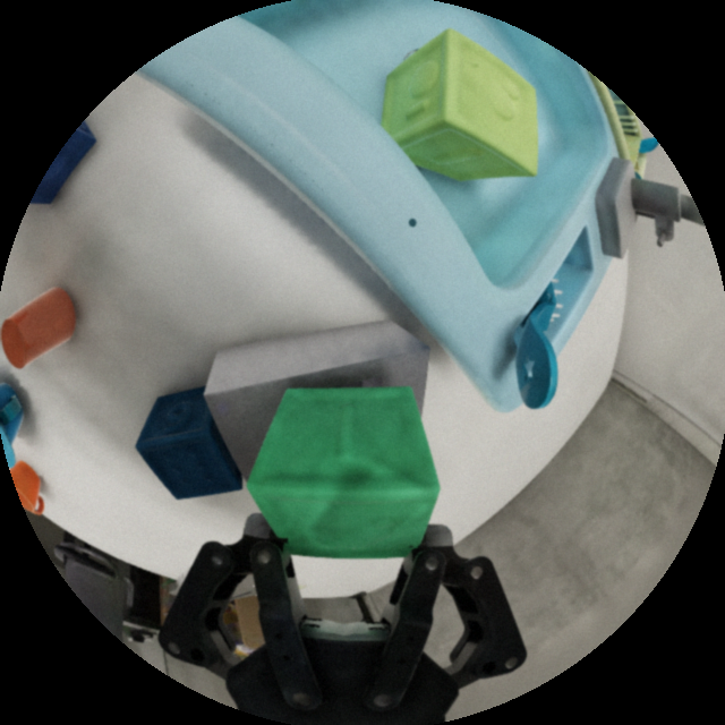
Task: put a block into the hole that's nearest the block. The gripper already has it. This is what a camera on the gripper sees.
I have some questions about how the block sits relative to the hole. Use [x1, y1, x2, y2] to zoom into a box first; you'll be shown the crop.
[150, 280, 500, 630]
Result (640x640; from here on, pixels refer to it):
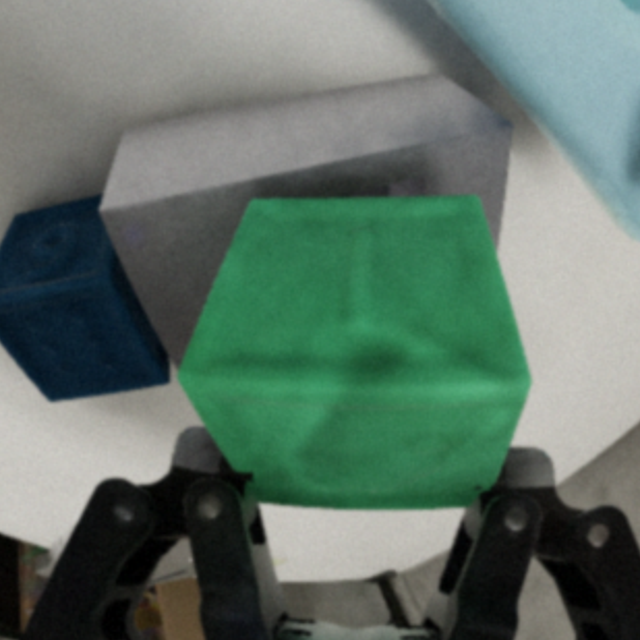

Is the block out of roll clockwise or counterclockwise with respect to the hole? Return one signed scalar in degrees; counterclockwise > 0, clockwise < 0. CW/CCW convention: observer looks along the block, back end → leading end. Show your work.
Across its leading end, its midline runs from (268, 279) to (472, 277)
Matched to the hole, that would run from (268, 280) to (472, 276)
So it's rolled about 0°
Answer: 0

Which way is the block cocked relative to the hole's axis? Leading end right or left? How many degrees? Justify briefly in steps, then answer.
Leading end at (369, 280)
50 mm back along its center line: (360, 452)
If it were straight, that would be at (453, 440)
The difference has a component of 87.5 px left
At about 5.19 px/mm, that's 87.5 / 5.19 = 16.9 mm
Its back end leans asin(16.9 / 50) = 20° that way, so its leading end points right
Answer: right, 20 degrees

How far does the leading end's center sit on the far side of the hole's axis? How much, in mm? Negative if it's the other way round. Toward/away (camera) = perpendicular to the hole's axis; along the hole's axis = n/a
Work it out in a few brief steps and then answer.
Leading end at (369, 280), hole at (343, 268)
Gap along the axis ≈ 21.1 mm
Pushed straight in, it lands at (346, 234)
Its miss has a component of 29.7 px toward the camera
Scale that way ≈ 2.41 px/mm
Offset = 29.7 / 2.41 = 12.3 mm
Answer: -12.3

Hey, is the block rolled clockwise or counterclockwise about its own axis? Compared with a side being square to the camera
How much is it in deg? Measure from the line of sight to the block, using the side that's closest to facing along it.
counterclockwise, 5 degrees

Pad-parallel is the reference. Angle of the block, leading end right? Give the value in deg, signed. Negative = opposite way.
0

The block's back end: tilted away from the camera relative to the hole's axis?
no

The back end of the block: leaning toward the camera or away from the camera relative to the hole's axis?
toward

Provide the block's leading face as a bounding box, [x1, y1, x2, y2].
[249, 191, 480, 343]

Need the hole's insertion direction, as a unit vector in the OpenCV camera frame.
[-0.35, -0.44, 0.82]

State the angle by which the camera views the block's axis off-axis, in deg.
43 degrees

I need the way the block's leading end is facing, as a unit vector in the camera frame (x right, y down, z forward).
[0.00, -0.45, 0.89]

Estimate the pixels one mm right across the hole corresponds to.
3.2

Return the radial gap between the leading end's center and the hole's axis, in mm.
13.4 mm
